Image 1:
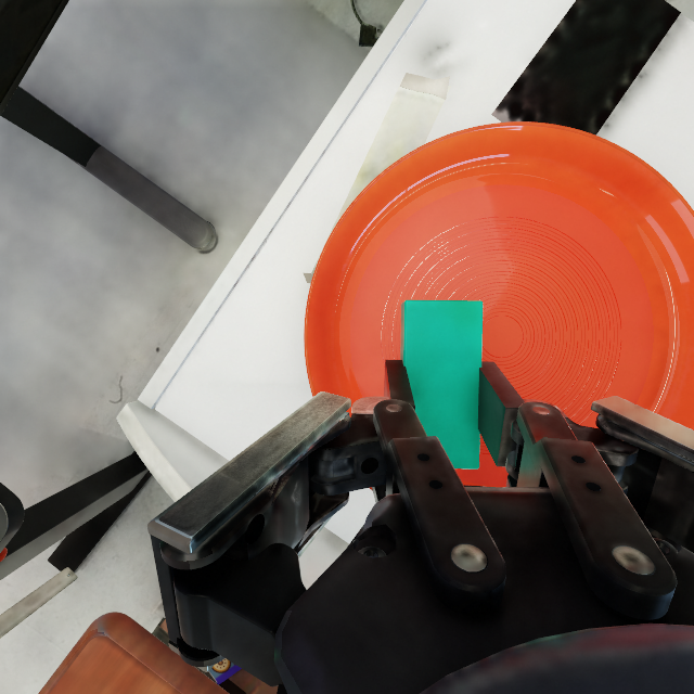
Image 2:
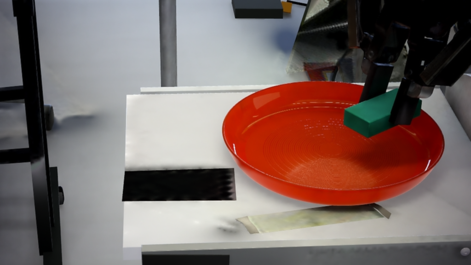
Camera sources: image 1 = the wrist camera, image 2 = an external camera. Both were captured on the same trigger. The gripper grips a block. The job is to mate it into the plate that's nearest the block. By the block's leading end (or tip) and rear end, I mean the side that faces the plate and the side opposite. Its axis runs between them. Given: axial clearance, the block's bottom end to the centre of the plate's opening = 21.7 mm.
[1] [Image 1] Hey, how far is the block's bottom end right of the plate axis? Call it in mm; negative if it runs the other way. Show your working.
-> Leading end at [435, 380], plate at [512, 337]
Gap along the axis ≈ 21.7 mm
Pushed straight in, it lands at [427, 376]
Its miss has a component of 85.0 px left
Scale that way ≈ 2.3 px/mm
Offset = 85.0 / 2.3 = 37.0 mm
Final answer: -37.0
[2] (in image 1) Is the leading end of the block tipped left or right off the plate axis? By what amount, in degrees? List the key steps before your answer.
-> Leading end at [435, 380]
10 mm back along its center line: [440, 383]
If it were straight, that would be at [440, 383]
The difference has a component of 0.0 px left
At about 2.73 px/mm, that's 0.0 / 2.73 = 0.0 mm
Its rear end leans asin(0.0 / 10) = 0° that way
Final answer: 0°
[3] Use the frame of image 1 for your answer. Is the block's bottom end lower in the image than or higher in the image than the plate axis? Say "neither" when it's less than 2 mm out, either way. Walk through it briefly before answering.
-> Leading end at [435, 380], plate at [512, 337]
Gap along the axis ≈ 21.7 mm
Pushed straight in, it lands at [427, 376]
Its miss has a component of 38.4 px down in the image
Scale that way ≈ 2.28 px/mm
Offset = 38.4 / 2.28 = 16.8 mm
Final answer: Lower
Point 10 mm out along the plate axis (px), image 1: [520, 337]
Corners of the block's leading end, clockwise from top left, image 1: [401, 302], [473, 303], [470, 459], [398, 457]
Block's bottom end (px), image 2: [382, 120]
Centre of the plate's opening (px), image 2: [333, 132]
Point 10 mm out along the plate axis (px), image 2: [334, 121]
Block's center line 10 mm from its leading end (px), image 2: [383, 109]
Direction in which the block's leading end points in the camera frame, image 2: [-0.01, 0.87, 0.50]
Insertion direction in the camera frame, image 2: [-0.01, 0.87, 0.50]
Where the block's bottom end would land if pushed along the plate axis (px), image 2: [379, 143]
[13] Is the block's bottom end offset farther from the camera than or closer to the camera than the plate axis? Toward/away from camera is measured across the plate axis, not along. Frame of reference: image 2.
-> Closer
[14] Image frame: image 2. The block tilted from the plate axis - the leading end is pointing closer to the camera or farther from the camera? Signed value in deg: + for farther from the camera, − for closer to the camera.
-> 0
